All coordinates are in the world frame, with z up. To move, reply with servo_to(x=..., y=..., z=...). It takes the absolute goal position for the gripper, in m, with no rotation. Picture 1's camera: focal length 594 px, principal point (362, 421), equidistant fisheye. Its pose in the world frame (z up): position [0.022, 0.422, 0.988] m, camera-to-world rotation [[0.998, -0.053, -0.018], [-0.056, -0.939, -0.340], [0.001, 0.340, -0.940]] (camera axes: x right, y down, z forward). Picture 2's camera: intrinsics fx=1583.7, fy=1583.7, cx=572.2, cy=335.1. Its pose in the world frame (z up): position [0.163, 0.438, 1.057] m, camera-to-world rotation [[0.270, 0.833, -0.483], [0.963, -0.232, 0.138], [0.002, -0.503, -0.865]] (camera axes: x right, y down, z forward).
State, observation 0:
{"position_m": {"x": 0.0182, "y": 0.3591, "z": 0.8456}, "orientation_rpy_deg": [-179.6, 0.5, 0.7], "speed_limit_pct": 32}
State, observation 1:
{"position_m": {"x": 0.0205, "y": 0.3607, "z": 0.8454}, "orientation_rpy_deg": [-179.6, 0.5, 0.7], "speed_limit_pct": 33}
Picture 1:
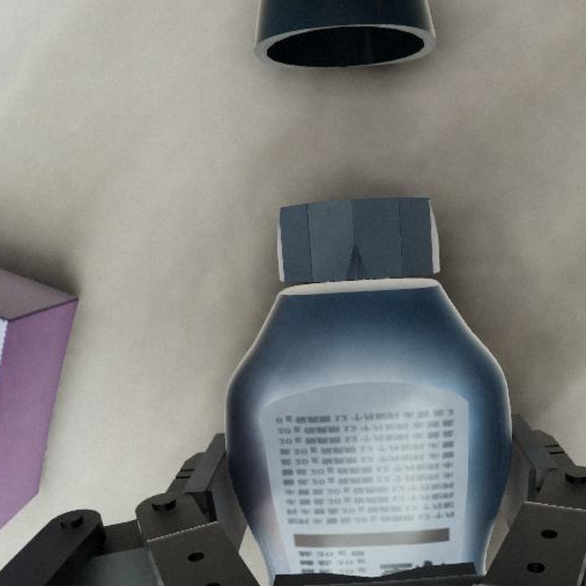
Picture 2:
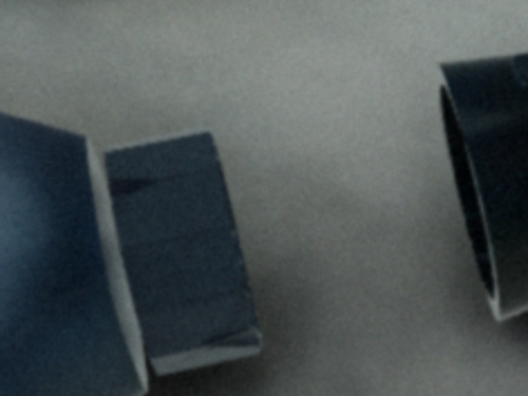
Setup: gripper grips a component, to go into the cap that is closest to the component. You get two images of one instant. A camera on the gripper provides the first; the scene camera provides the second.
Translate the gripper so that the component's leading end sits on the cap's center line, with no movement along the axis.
servo_to(x=0.0204, y=0.3607, z=0.8434)

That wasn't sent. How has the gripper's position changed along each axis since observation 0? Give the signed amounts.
{"x": 0.0023, "y": 0.0016, "z": -0.0002}
